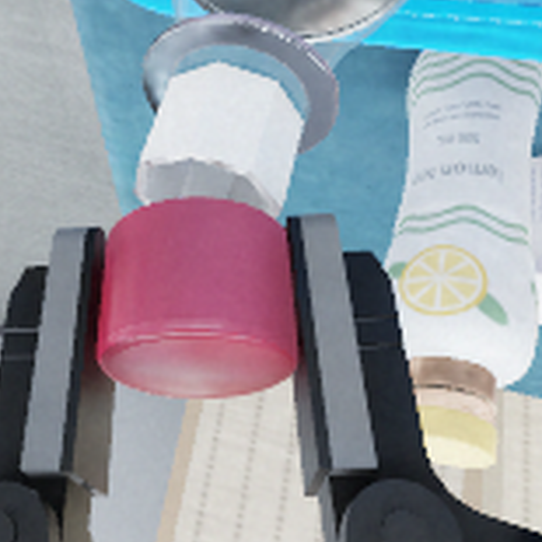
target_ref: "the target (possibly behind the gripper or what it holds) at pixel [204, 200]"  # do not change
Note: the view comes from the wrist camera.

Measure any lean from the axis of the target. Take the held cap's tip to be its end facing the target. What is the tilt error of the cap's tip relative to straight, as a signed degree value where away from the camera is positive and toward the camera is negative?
+5.0°

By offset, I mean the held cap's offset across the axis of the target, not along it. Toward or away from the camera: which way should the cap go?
Toward the camera

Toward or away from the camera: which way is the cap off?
Away from the camera

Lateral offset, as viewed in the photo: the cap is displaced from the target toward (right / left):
Right

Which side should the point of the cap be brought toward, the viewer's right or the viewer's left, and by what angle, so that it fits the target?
The viewer's right, 14.2°

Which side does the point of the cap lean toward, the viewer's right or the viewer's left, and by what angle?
The viewer's left, 14.2°
